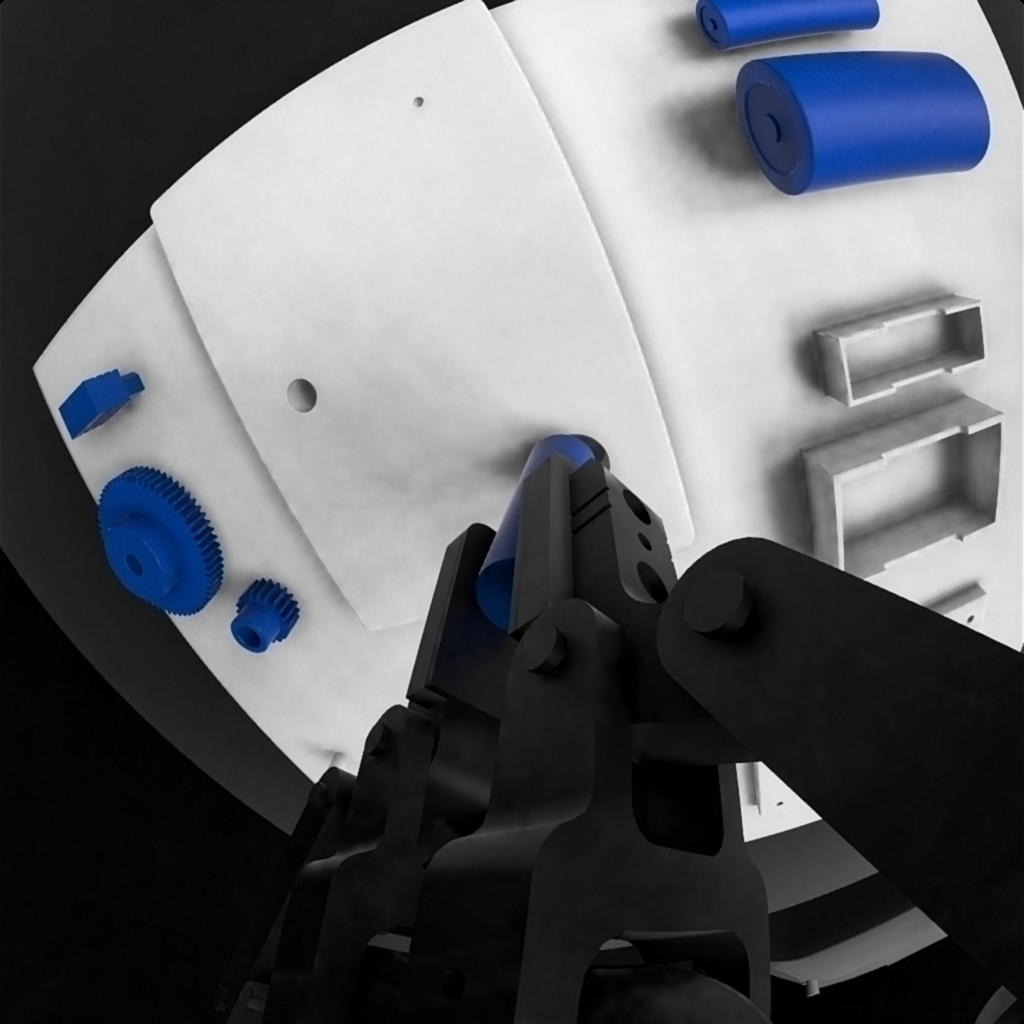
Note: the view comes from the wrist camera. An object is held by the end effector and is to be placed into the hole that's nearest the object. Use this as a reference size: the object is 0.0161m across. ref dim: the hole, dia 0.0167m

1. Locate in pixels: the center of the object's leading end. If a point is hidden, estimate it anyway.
(562, 465)

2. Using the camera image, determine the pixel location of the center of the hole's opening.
(575, 467)

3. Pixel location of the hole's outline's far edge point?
(575, 498)

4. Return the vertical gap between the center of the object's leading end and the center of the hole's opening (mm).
3

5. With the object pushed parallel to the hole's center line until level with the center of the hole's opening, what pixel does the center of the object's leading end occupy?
(562, 459)

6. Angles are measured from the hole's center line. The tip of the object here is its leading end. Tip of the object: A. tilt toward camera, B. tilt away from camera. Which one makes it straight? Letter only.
B

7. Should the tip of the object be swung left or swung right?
It should be swung left.

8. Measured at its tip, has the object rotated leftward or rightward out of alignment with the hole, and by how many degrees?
Rightward, 6.1°

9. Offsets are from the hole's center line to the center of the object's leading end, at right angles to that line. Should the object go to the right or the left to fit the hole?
It should go to the right.

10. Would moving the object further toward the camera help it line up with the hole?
No

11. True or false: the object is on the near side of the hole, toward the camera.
True
